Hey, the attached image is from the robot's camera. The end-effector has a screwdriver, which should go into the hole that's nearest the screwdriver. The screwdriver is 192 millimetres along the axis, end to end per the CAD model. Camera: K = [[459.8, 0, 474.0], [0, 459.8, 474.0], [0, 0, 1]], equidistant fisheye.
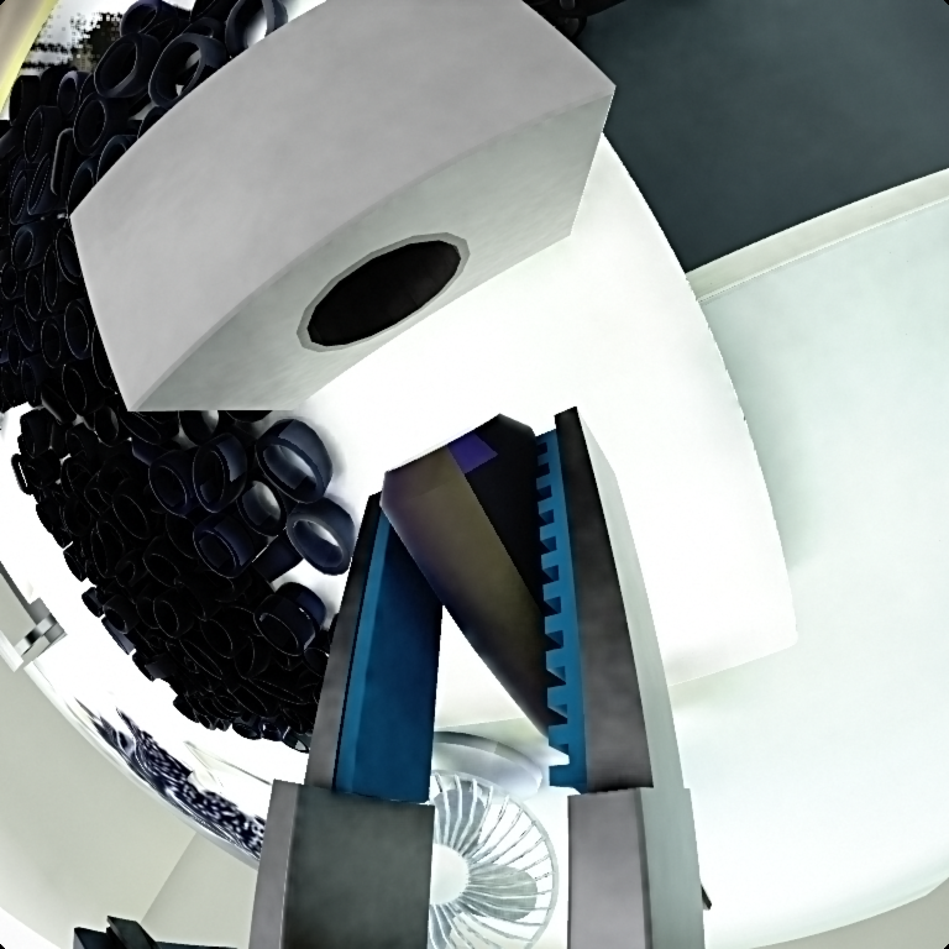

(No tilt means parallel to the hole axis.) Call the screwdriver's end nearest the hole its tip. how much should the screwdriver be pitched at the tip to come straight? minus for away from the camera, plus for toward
-5°
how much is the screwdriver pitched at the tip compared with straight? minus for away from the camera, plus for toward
+5°
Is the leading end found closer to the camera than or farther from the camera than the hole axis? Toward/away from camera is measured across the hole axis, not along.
Closer
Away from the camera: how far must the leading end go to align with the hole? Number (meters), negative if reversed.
0.004
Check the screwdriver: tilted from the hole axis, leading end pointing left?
No
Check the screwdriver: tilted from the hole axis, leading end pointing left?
No
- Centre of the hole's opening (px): [386, 297]
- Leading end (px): [440, 440]
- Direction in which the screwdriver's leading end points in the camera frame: [-0.48, -0.87, -0.15]
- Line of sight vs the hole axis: 69°
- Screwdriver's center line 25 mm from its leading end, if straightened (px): [524, 578]
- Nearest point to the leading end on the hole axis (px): [465, 426]
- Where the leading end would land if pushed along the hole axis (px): [358, 304]
